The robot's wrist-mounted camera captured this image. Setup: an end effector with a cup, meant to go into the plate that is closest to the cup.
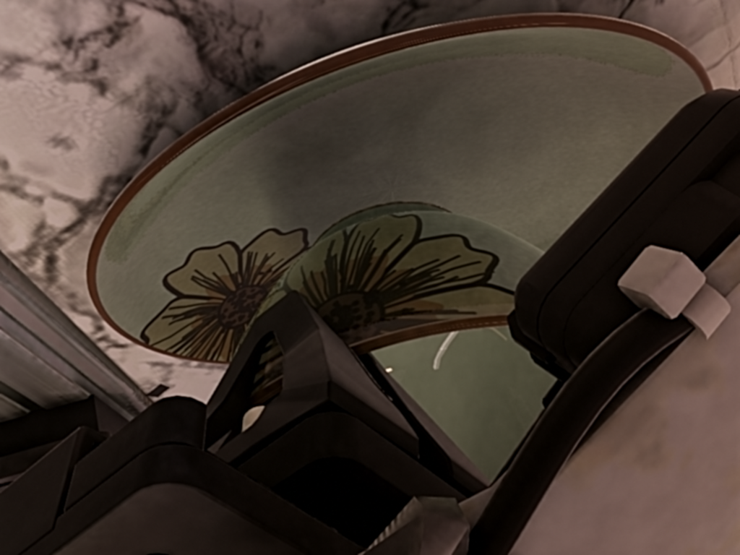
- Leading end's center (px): (387, 253)
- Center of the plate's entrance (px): (410, 243)
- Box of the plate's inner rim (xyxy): [96, 29, 707, 363]
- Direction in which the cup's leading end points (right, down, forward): [-0.18, -0.80, 0.57]
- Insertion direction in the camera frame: [-0.27, -0.88, 0.39]
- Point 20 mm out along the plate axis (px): (428, 297)
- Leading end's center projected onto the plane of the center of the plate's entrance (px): (382, 238)
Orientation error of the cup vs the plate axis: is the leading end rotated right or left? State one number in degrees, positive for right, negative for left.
+3
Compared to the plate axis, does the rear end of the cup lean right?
No
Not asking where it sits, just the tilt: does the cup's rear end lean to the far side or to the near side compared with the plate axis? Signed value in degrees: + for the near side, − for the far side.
+12
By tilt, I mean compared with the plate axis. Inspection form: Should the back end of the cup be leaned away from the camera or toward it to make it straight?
The back end should be leaned 12° away from the camera.
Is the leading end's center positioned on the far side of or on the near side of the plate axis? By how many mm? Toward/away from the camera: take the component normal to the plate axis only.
10.5 mm to the near side
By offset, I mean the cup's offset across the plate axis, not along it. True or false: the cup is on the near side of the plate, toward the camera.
True
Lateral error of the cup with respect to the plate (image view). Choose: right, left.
Left
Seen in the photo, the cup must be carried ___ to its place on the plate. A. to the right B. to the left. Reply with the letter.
A
